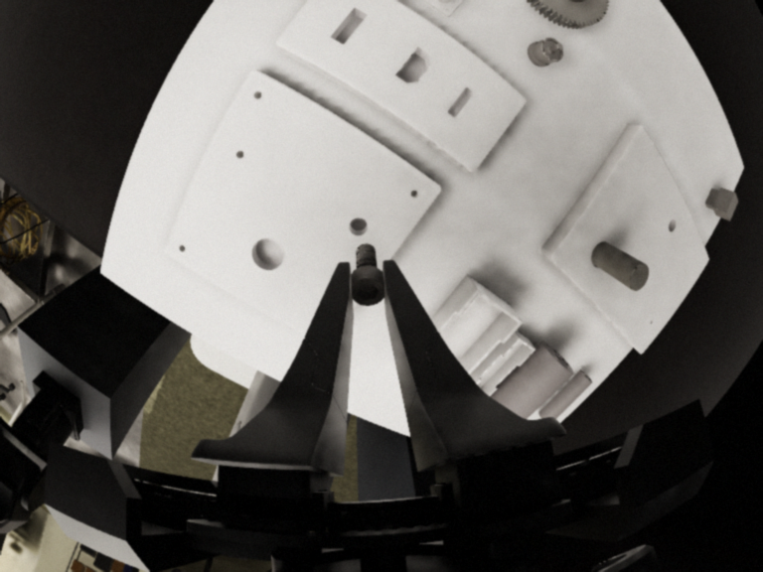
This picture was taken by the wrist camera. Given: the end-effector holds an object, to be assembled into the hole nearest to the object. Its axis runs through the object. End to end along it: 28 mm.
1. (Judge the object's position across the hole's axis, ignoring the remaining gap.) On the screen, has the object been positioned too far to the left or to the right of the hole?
It has been positioned too far to the right.

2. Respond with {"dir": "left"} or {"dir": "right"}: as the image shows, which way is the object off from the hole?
{"dir": "right"}

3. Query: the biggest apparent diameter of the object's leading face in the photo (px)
19 px

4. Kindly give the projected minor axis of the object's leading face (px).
17 px

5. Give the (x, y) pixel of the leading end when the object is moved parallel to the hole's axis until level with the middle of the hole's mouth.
(364, 234)

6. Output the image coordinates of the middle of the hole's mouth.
(358, 226)

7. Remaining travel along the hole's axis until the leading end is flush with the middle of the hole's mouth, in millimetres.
Unclear when looking along the axis: probably 18 to 35 mm. A side view would settle it.

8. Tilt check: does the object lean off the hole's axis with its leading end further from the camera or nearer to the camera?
nearer

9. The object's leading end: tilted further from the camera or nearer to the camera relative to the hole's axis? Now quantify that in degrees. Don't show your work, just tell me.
nearer, 12 deg

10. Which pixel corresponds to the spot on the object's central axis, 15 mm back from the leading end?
(366, 271)

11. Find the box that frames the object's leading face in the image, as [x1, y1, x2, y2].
[356, 242, 375, 259]

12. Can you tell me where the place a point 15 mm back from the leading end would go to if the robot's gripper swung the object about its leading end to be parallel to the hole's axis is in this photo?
(366, 264)

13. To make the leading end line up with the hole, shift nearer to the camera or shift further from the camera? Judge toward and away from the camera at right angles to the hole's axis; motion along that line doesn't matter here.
nearer

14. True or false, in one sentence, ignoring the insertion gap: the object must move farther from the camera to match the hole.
False, it must not move farther from the camera.

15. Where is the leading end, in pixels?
(365, 251)
